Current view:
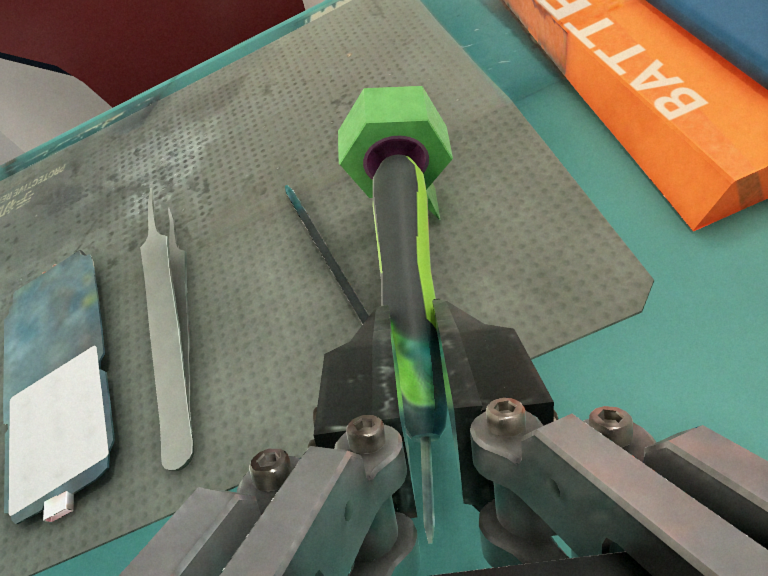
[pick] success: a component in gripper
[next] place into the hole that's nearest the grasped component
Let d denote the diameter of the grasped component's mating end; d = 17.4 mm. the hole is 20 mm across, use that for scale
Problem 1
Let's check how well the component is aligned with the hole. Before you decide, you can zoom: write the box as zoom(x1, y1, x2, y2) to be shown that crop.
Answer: zoom(270, 50, 480, 260)
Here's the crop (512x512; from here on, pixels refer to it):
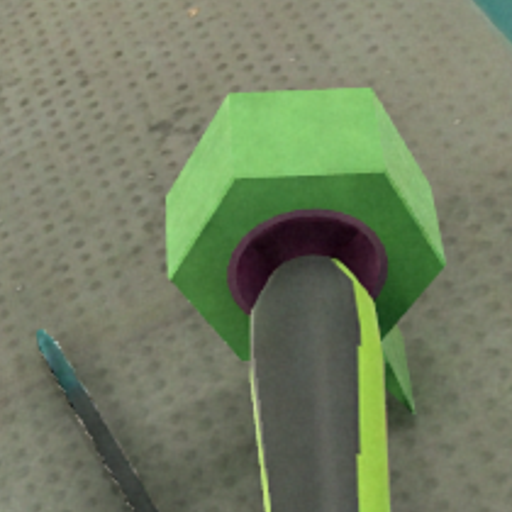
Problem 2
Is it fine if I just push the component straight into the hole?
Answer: Yes. It's lined up and straight, so slide it straight in.
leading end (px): [309, 283]
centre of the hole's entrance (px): [307, 273]
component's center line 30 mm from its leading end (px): [325, 452]
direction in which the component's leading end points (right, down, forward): [-0.05, -0.83, 0.55]
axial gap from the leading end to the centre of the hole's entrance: 2.1 mm
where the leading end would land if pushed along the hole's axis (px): [308, 272]
